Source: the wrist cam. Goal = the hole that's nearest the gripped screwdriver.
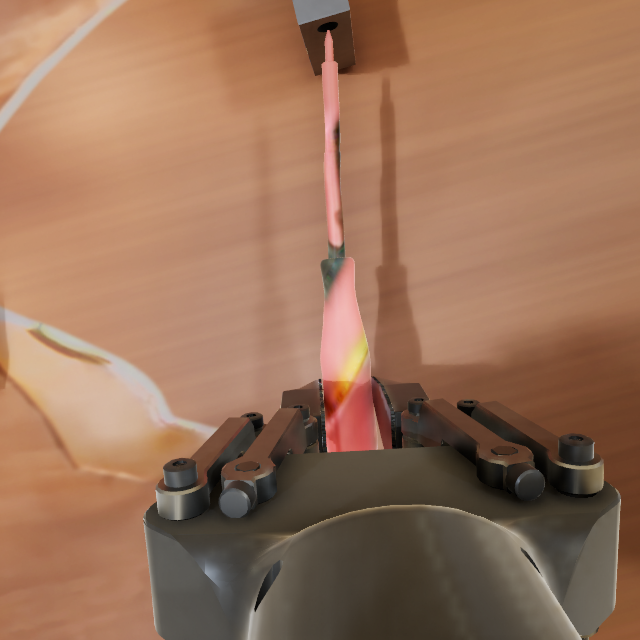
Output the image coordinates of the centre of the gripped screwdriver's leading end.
(328, 30)
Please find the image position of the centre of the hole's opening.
(327, 27)
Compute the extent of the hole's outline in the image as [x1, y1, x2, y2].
[317, 21, 338, 32]
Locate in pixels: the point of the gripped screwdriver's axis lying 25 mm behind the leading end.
(332, 100)
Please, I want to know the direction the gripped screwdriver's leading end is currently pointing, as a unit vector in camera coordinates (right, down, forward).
[-0.06, -1.00, -0.06]
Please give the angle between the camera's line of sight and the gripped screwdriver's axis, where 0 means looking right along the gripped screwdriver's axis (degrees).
68
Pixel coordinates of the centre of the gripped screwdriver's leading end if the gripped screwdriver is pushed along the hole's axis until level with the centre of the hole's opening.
(326, 23)
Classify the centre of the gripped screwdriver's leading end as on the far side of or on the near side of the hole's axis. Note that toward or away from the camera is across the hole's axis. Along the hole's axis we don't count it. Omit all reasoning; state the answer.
near side
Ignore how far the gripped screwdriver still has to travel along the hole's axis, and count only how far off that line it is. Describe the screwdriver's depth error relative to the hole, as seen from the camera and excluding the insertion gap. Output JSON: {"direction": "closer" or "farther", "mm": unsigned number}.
{"direction": "closer", "mm": 3.5}
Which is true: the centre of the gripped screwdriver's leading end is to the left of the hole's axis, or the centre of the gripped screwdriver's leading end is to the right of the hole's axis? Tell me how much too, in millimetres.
0.1 mm left
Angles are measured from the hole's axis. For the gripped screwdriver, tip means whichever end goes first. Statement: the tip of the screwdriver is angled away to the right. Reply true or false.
true
